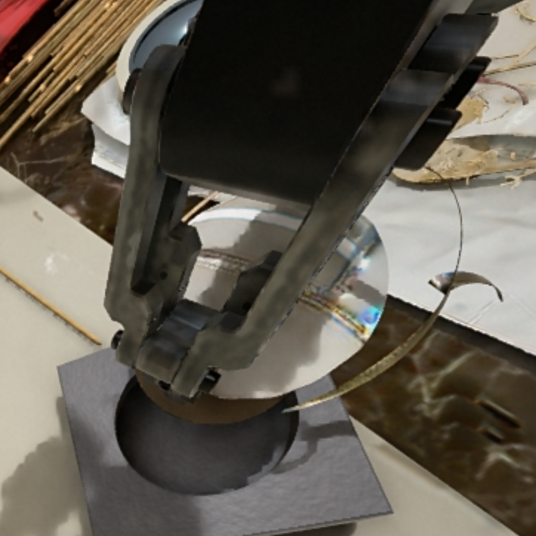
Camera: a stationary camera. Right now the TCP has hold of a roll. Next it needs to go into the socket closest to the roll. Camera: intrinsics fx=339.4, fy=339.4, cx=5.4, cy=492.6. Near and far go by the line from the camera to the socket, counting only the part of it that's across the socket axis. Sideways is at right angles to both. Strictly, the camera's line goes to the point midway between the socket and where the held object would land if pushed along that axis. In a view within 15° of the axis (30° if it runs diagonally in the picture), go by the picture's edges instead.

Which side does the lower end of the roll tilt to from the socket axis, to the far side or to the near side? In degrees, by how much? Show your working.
Lower end at [216, 346]
50 mm back along its center line: [264, 276]
If it were straight, that would be at [244, 260]
The difference has a component of 14.0 px to the near side
At about 2.74 px/mm, that's 14.0 / 2.74 = 5.1 mm
Its top leans asin(5.1 / 50) = 6° that way, so its lower end points to the far side
Final answer: 6 degrees to the far side

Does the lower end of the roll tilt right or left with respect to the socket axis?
Left

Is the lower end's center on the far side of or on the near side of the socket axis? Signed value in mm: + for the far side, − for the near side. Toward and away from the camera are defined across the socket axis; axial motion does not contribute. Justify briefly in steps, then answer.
Lower end at [216, 346], socket at [198, 415]
Gap along the axis ≈ 8.3 mm
Pushed straight in, it lands at [213, 355]
Its miss has a component of 62.6 px to the far side
Scale that way ≈ 1.93 px/mm
Offset = 62.6 / 1.93 = 32.4 mm
Final answer: 32.4
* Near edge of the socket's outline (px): [172, 491]
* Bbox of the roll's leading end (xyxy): [133, 269, 310, 424]
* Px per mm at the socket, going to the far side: 2.0
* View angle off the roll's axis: 28 degrees
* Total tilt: 11 degrees
